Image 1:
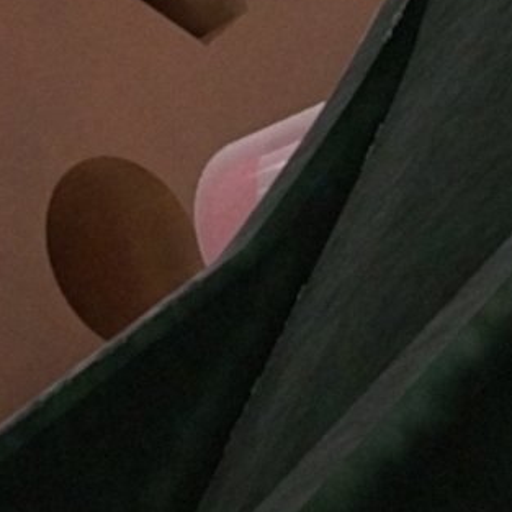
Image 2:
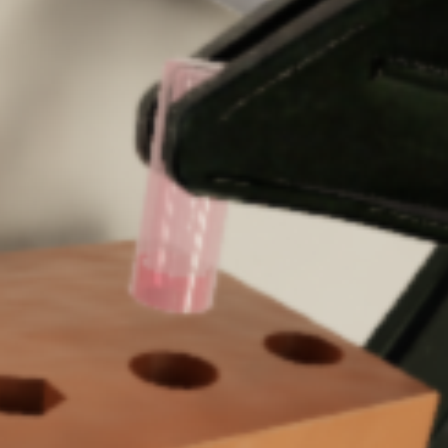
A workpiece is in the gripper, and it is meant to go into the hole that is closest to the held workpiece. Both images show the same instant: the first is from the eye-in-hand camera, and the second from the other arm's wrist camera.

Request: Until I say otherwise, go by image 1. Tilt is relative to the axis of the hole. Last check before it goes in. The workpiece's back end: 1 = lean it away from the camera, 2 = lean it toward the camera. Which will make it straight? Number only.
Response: 1
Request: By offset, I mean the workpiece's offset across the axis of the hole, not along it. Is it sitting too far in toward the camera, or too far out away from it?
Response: Too far out away from it
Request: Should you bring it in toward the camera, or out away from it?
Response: In toward the camera
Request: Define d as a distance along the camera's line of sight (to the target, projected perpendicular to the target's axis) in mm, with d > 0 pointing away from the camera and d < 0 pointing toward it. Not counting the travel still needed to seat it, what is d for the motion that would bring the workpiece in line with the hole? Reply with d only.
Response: -2.4
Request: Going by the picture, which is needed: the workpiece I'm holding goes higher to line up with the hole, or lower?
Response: higher
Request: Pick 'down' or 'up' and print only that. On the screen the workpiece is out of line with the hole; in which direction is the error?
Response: down
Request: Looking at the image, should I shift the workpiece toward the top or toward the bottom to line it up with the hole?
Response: Shift it toward the top of the image.
